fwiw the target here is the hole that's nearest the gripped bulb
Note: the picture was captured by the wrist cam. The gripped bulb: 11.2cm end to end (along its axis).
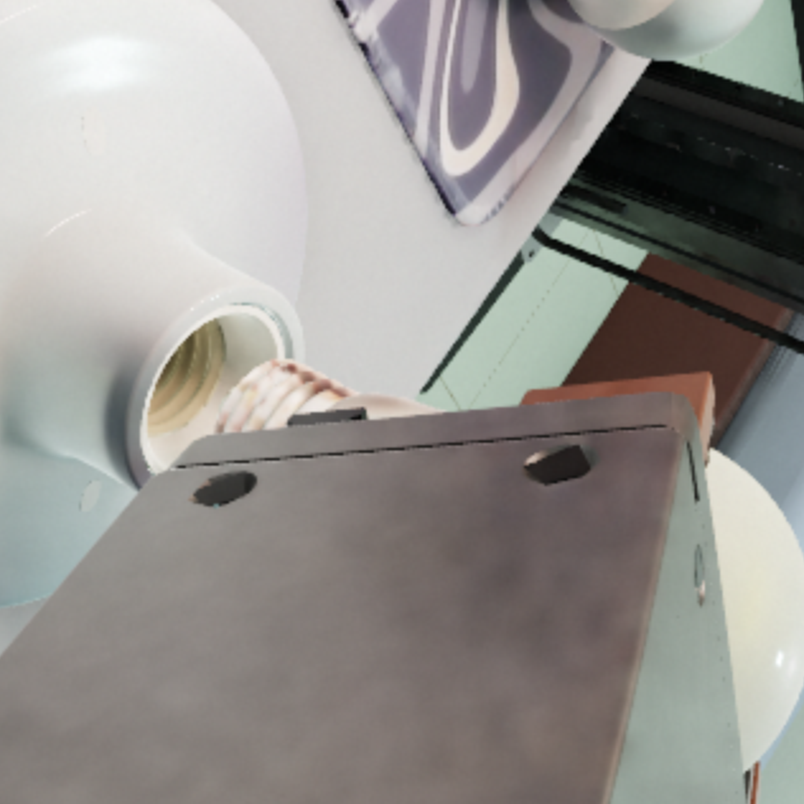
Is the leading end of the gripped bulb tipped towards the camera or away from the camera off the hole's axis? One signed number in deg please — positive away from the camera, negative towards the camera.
-1
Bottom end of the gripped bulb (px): [232, 406]
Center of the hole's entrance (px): [221, 400]
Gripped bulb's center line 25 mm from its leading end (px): [334, 464]
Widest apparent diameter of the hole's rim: 205 px
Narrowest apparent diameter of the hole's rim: 127 px
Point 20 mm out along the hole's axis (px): [299, 444]
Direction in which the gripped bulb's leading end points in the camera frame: [-0.74, -0.40, 0.55]
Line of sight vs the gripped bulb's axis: 54°
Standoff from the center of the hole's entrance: 3 mm
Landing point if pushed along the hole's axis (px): [221, 400]
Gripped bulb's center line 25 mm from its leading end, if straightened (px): [332, 463]
